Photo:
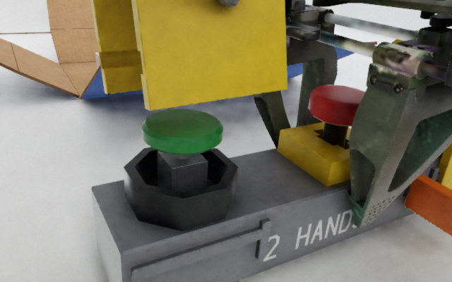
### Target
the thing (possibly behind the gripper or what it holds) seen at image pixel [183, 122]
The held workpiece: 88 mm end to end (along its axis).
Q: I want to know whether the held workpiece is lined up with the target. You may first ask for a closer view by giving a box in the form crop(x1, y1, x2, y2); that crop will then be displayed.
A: crop(150, 0, 410, 260)
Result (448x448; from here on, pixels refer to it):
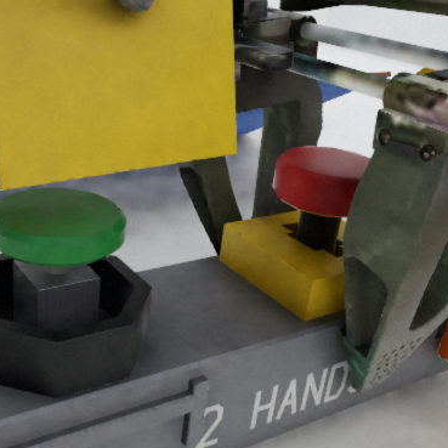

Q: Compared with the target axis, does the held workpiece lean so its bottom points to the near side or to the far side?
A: Near side

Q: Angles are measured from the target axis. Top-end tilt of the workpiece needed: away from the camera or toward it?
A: The top end needs tilting 11° toward the camera.

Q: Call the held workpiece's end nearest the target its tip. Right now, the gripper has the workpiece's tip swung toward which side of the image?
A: Right

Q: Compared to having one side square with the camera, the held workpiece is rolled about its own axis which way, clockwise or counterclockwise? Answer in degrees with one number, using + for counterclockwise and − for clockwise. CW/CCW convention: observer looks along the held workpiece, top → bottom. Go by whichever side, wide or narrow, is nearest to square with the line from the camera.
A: +23
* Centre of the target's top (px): (57, 210)
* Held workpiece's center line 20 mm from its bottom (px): (56, 64)
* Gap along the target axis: 13 mm
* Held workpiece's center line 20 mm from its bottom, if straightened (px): (68, 66)
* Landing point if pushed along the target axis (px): (64, 209)
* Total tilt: 13°
